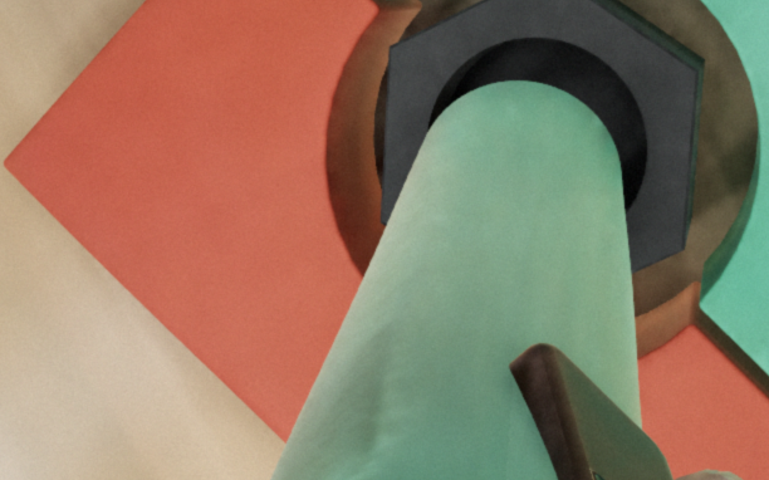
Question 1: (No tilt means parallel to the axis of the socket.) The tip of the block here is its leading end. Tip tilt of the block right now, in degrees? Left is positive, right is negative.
+6°
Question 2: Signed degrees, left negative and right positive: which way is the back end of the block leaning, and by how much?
+6°
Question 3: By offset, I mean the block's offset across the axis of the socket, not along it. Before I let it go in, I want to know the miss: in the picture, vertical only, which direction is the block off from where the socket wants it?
Down
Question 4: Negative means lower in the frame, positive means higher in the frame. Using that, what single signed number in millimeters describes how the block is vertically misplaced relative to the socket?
-4.7 mm
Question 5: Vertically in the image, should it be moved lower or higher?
Higher
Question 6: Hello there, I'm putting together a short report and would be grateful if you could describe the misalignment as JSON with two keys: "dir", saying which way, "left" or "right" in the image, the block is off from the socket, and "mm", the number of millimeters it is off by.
{"dir": "left", "mm": 2.1}
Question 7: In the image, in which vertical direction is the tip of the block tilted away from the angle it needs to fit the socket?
Up
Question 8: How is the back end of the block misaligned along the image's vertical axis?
Tilted down
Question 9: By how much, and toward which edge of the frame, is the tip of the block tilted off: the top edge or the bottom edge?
8° toward the top edge
